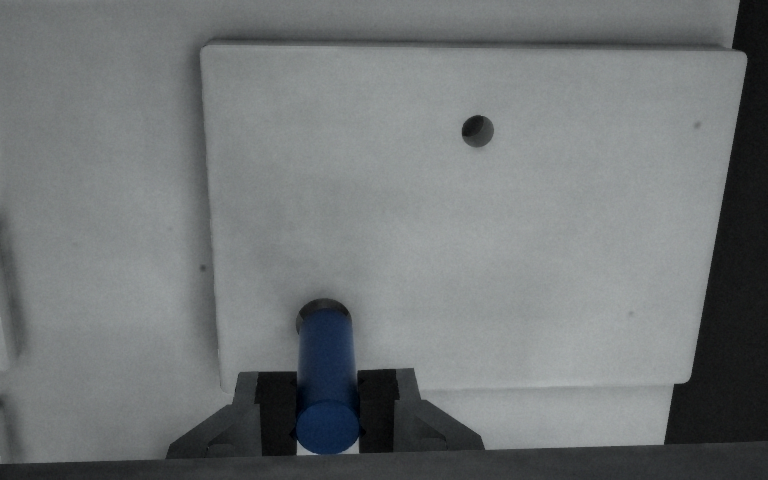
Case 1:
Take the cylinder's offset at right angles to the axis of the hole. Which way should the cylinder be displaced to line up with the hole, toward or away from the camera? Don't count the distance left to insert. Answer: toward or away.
toward
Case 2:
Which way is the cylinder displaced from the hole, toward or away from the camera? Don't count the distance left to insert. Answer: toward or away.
away
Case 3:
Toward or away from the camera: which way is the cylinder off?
Away from the camera
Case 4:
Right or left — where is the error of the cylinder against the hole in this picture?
Right
